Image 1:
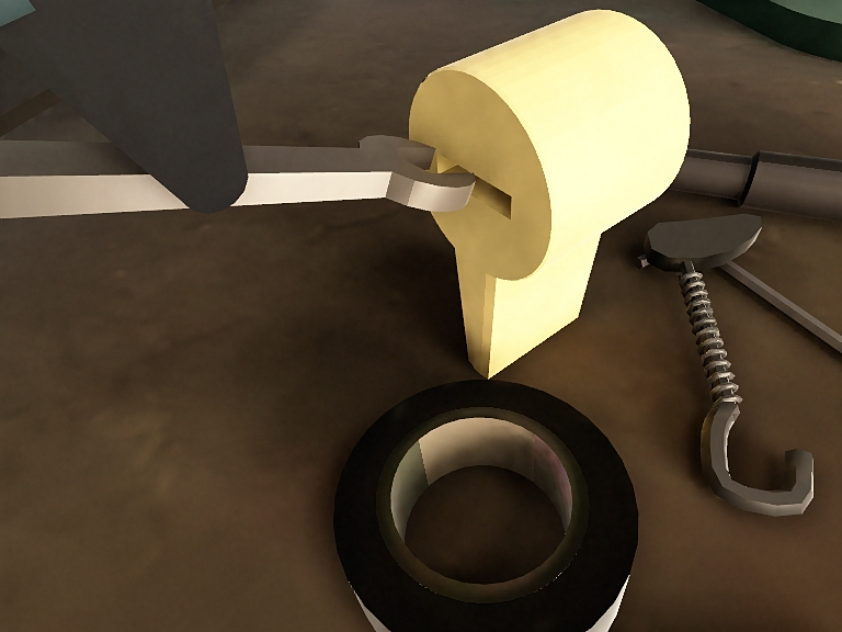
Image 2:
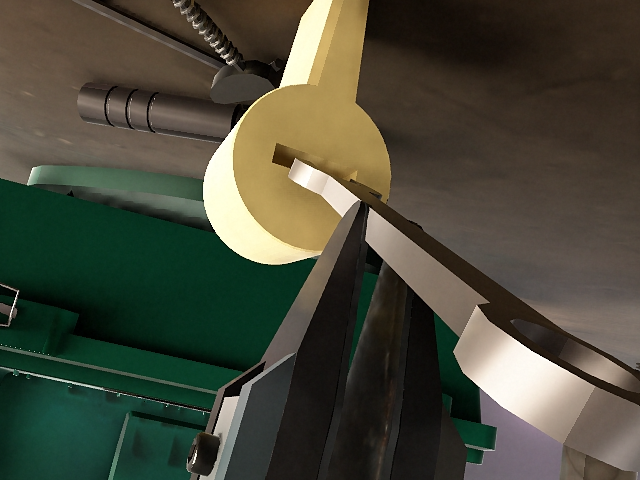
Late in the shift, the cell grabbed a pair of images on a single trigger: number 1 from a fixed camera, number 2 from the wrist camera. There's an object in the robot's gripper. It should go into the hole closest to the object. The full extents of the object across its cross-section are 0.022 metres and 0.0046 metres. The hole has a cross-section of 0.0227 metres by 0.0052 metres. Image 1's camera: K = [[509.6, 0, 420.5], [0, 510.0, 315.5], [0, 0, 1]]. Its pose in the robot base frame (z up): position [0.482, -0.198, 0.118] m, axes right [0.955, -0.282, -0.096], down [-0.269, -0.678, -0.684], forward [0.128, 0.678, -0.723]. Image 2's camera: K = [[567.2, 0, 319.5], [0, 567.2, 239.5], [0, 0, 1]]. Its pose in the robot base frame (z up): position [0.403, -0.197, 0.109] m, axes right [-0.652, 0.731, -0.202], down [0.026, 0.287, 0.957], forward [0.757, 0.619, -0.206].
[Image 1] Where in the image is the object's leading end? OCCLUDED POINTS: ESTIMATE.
(450, 171)
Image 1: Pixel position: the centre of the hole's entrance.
(471, 184)
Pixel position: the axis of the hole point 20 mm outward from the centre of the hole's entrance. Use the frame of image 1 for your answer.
(388, 226)
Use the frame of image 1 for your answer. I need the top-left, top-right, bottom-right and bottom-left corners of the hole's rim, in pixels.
(436, 152), (511, 196), (510, 220), (438, 174)
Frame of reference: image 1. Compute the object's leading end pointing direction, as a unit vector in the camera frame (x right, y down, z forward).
[0.72, -0.20, 0.66]
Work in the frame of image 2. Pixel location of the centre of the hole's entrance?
(315, 166)
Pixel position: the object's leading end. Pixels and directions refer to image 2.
(327, 178)
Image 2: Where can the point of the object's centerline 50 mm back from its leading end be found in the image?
(385, 227)
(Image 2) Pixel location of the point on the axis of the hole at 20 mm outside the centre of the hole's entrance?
(348, 144)
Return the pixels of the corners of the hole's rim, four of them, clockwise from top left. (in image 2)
(276, 142), (357, 170), (353, 189), (271, 162)
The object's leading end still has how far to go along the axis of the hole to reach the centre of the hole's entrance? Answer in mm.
3.0 mm
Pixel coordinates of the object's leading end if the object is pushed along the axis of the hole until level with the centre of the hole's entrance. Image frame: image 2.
(322, 181)
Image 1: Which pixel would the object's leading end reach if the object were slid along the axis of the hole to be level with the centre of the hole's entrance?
(462, 165)
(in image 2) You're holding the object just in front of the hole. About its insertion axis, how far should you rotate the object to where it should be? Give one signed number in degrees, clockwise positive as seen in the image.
-5°
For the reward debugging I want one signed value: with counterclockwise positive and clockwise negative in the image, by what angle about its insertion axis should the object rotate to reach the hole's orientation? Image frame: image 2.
5°
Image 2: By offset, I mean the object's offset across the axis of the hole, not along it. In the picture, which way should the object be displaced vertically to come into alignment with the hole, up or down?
Up
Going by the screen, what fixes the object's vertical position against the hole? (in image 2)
Bring it higher
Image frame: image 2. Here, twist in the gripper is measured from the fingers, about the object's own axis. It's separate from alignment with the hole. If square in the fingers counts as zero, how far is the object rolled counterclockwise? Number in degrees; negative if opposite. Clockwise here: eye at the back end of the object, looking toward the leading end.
1
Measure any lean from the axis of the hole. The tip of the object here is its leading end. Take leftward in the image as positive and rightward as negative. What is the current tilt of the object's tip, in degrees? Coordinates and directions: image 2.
-10°
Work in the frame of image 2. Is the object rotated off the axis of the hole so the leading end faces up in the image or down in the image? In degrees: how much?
Up, 23°
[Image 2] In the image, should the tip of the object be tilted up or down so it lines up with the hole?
down
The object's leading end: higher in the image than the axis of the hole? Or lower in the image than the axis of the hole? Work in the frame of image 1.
Higher
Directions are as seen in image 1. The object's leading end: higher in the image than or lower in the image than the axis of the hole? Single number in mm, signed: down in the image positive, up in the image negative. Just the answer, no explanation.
-4.1
